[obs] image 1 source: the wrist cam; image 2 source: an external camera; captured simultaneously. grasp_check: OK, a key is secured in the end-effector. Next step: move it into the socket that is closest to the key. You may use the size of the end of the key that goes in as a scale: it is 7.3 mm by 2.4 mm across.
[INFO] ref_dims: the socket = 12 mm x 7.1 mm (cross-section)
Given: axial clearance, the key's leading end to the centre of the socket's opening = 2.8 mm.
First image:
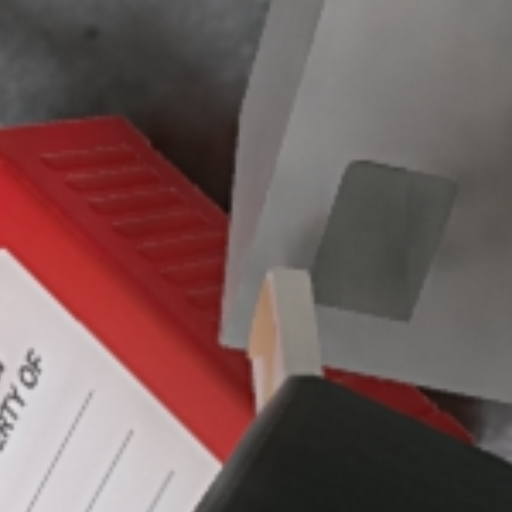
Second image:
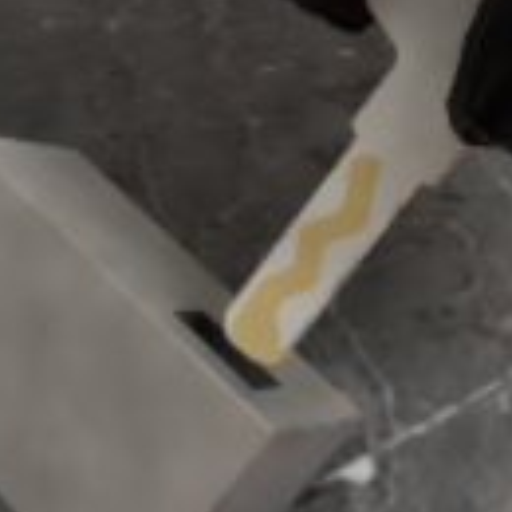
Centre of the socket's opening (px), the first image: [379, 242]
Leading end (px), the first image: [277, 297]
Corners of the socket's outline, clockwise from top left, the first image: [348, 156], [462, 180], [408, 323], [301, 301]
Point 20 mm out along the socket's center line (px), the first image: [378, 479]
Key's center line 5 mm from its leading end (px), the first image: [283, 351]
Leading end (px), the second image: [245, 352]
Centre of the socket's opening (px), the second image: [227, 348]
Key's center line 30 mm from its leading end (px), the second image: [444, 92]
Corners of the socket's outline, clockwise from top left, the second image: [169, 310], [201, 310], [283, 386], [254, 390]
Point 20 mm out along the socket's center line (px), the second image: [350, 189]
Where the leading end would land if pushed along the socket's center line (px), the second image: [228, 374]
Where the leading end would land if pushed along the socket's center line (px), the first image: [279, 267]

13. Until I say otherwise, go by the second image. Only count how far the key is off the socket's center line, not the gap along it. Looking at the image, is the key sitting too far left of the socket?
No

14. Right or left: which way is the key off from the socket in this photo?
It's off to the right.

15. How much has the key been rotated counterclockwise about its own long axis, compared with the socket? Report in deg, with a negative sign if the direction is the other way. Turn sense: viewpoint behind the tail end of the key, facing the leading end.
1

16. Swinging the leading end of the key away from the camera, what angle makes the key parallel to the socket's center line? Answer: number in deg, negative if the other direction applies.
7

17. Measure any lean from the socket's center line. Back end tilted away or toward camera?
away

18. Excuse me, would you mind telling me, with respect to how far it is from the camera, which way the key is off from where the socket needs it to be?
Too near the camera

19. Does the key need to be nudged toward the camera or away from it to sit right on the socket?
Away from it
